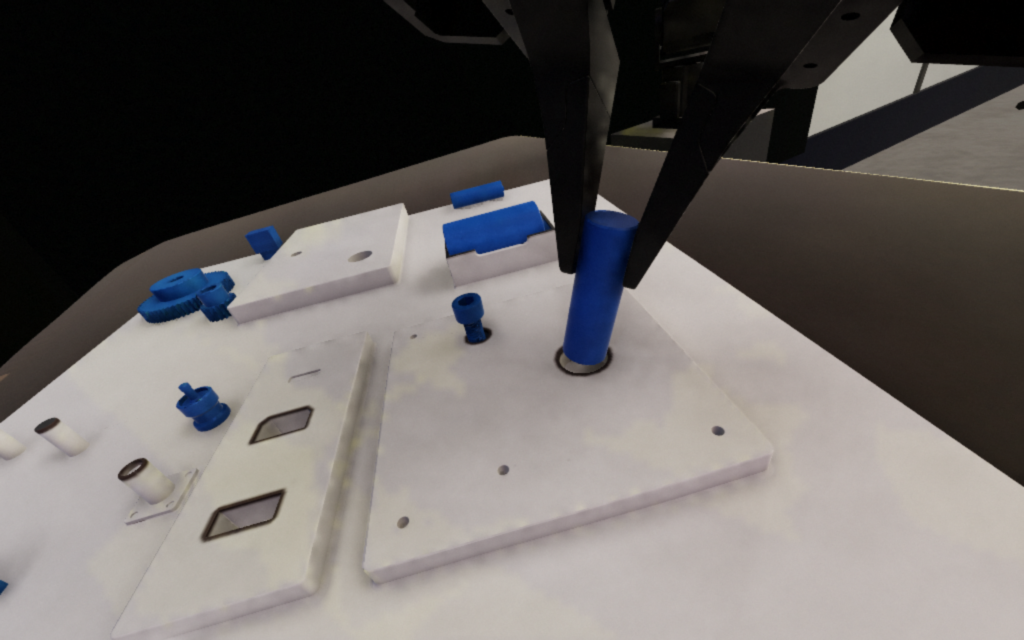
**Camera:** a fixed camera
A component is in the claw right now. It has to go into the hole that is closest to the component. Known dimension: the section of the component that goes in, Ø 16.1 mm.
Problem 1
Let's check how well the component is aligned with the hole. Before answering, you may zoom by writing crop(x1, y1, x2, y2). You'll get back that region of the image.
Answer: crop(470, 210, 720, 460)
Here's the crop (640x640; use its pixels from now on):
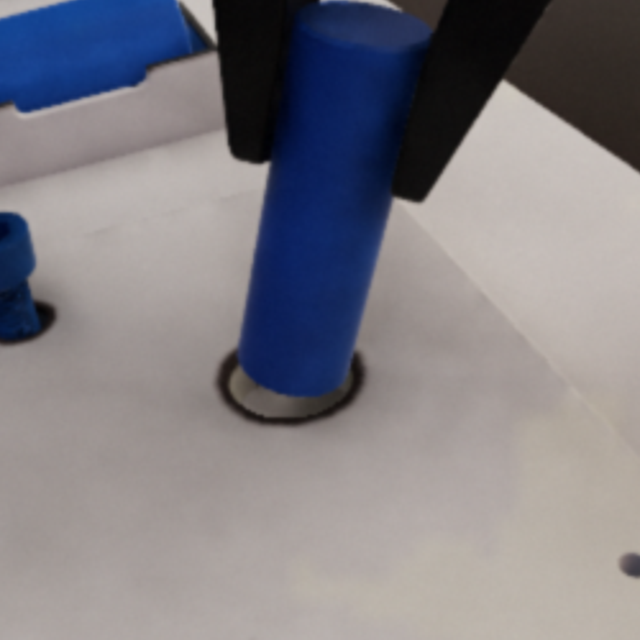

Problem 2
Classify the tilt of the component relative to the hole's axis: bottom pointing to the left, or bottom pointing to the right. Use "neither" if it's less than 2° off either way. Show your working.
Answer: Bottom at (291, 362)
30 mm back along its center line: (331, 173)
If it were straight, that would be at (269, 176)
The difference has a component of 62.8 px to the right
At about 8.31 px/mm, that's 62.8 / 8.31 = 7.6 mm
Its upper end leans asin(7.6 / 30) = 15° that way, so its bottom points to the left
Final answer: Left

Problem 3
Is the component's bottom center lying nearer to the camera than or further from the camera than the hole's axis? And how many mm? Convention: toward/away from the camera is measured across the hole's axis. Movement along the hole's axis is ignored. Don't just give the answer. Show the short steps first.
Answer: Bottom at (291, 362), hole at (289, 374)
Gap along the axis ≈ 6.1 mm
Pushed straight in, it lands at (295, 395)
Its miss has a component of 20.9 px nearer to the camera
Scale that way ≈ 4.58 px/mm
Offset = 20.9 / 4.58 = 4.6 mm
Final answer: Nearer, 4.6 mm

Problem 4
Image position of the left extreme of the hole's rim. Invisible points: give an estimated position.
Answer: (228, 381)

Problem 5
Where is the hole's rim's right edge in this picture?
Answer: (352, 368)

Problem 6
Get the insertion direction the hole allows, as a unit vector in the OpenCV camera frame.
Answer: [0.20, 0.81, 0.55]

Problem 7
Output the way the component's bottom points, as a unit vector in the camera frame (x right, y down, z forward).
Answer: [-0.06, 0.82, 0.57]
